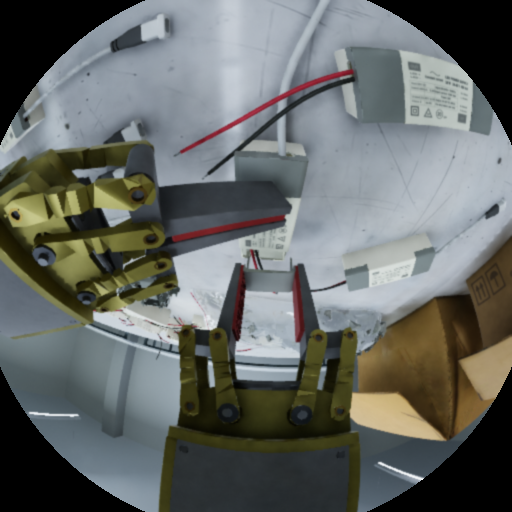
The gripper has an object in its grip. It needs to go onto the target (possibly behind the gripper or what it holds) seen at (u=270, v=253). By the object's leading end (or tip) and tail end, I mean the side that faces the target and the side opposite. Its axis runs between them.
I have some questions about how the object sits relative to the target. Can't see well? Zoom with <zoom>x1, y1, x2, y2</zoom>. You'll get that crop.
<zoom>220, 210, 320, 310</zoom>
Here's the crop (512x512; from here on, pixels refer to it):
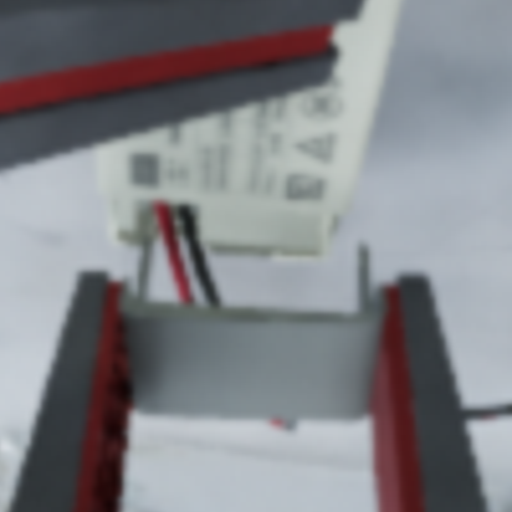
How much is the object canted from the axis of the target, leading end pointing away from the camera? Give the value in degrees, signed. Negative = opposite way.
10
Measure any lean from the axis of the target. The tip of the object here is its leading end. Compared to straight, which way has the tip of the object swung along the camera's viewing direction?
Away from the camera
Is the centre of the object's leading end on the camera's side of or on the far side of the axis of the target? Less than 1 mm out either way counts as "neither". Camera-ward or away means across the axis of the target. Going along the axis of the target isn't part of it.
far side
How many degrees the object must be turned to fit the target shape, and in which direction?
4° clockwise
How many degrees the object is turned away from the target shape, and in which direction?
4° counterclockwise
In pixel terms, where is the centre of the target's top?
[261, 225]
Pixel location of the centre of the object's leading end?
[254, 288]
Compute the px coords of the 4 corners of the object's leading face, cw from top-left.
[143, 238], [367, 243], [355, 333], [151, 328]
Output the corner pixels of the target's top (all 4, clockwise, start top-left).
[200, 195], [328, 205], [317, 252], [197, 243]
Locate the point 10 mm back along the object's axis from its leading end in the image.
[252, 333]
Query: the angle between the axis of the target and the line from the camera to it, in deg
53
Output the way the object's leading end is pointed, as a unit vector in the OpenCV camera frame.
[0.08, -0.69, 0.72]
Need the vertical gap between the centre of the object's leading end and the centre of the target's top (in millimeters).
6
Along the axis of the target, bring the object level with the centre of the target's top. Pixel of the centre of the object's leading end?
[255, 257]
